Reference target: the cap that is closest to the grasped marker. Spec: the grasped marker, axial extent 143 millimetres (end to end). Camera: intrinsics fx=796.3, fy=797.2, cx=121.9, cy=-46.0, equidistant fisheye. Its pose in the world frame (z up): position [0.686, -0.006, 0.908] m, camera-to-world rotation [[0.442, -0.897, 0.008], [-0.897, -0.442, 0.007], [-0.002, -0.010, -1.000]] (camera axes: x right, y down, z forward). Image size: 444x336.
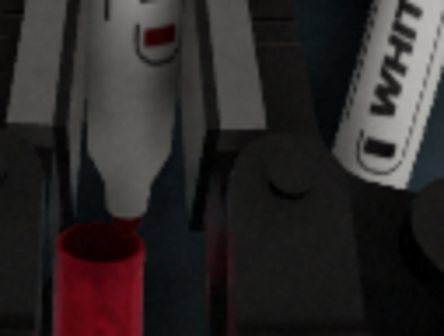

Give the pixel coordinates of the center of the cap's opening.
[100, 242]
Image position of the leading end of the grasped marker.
[125, 237]
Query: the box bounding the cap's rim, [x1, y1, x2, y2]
[61, 224, 138, 262]
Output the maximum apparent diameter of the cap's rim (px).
78 px
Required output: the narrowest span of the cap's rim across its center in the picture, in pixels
37 px
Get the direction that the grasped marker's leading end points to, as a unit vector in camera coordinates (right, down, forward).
[-0.03, 0.96, 0.27]
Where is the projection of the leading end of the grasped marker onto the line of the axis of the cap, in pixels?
[100, 227]
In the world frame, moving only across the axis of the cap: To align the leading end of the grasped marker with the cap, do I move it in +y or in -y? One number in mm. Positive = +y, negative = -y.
4
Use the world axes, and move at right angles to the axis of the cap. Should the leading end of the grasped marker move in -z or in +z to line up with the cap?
-z
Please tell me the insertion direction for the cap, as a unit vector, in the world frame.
[-0.90, -0.40, -0.16]
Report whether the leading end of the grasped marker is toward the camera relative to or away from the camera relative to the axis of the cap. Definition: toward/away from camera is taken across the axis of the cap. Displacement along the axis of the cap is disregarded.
toward
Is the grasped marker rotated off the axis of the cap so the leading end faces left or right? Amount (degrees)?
0°
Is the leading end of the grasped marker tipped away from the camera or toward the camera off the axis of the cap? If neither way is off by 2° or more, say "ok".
away
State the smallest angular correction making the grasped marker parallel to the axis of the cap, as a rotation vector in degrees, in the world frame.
[-3, 6, 0]
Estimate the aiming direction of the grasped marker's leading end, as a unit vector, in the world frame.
[-0.88, -0.40, -0.28]
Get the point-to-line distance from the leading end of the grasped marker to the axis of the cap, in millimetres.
5 mm
